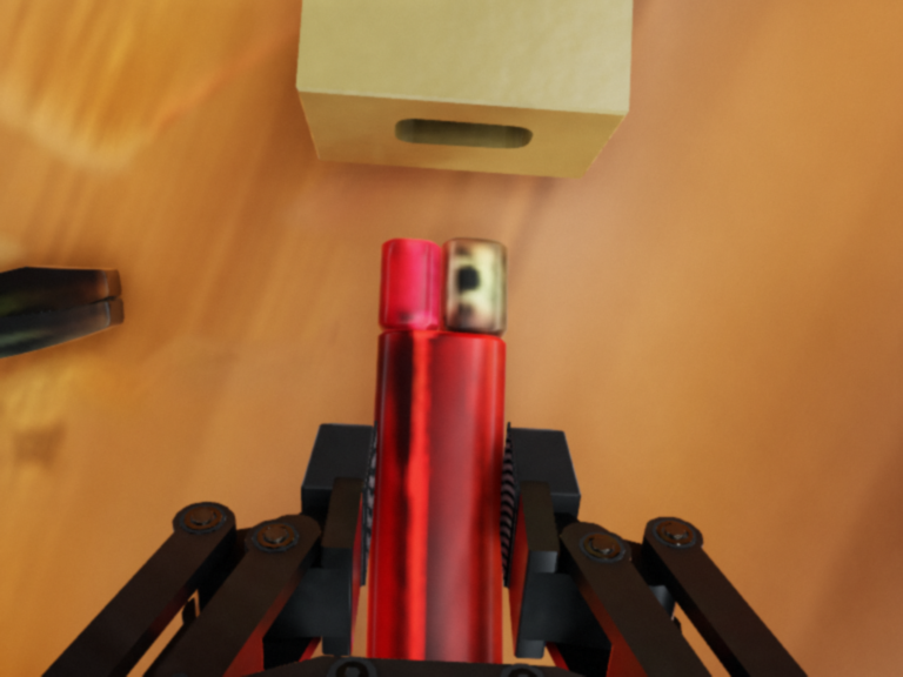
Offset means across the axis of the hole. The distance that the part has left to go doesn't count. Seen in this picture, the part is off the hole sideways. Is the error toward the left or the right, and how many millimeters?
Toward the left, 2 mm
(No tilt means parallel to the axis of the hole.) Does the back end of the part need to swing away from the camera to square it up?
Yes
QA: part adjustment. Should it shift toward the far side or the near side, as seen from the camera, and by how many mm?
Near side, 2 mm
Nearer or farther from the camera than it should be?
farther
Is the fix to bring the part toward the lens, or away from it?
Toward the lens, 2 mm.
